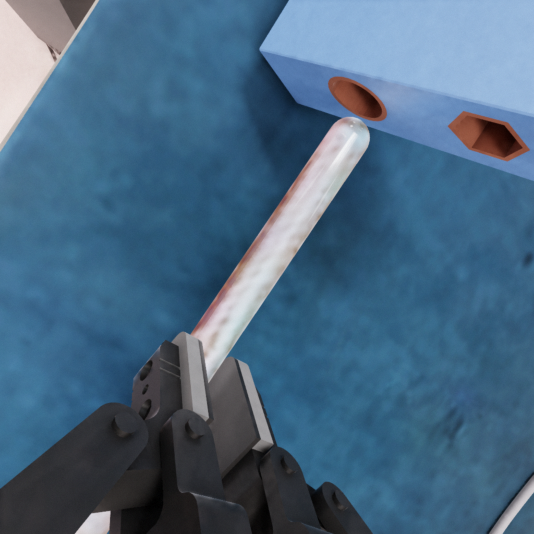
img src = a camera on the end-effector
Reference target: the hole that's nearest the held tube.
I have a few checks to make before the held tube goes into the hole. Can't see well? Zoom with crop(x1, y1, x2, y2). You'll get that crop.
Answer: crop(210, 30, 440, 260)
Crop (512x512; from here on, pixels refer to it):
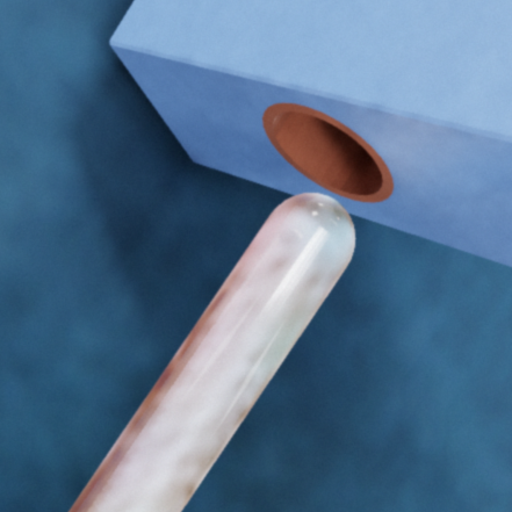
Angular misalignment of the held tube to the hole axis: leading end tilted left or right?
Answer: Right
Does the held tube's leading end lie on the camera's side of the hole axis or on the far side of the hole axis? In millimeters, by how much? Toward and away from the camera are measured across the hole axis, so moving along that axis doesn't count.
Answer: 0.1 mm to the camera's side
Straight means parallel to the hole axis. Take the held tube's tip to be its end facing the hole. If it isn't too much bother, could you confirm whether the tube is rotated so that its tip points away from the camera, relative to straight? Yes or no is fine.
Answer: Yes
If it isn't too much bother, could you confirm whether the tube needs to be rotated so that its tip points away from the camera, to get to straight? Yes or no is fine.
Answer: No
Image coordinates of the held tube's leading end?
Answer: (333,204)
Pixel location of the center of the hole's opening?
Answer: (326,155)
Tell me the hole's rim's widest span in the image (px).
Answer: 127
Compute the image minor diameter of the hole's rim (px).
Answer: 54
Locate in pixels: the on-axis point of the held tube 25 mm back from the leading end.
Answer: (248,329)
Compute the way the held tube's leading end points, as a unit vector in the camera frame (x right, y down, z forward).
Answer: [0.56, -0.83, 0.02]
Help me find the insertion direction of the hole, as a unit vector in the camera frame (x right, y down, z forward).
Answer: [0.54, -0.84, -0.06]
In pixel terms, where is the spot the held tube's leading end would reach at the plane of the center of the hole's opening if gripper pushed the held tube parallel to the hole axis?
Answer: (353,172)
